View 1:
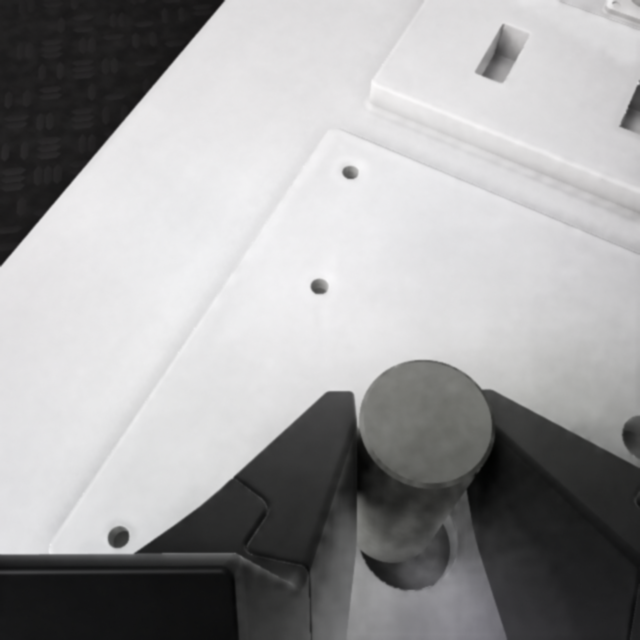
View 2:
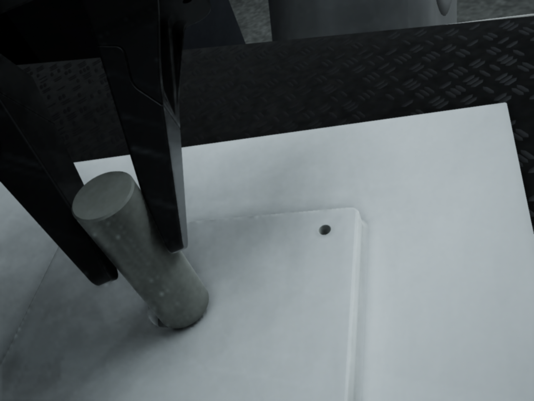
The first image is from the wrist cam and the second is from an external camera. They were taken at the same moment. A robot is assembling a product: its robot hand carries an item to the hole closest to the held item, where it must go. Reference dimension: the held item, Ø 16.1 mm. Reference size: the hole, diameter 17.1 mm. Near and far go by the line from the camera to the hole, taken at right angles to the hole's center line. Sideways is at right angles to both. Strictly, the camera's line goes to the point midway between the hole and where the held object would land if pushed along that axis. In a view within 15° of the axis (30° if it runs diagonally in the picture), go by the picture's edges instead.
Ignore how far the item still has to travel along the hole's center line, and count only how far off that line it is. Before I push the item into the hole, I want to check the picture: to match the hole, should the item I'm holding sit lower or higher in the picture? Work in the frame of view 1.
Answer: lower

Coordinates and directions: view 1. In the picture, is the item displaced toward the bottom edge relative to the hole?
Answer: No

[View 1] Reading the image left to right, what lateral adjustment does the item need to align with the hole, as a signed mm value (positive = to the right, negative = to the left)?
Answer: +3.1 mm

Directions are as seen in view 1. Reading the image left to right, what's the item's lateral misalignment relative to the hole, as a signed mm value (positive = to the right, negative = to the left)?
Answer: -3.1 mm

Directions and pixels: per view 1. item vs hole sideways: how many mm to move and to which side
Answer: 3.1 mm, right
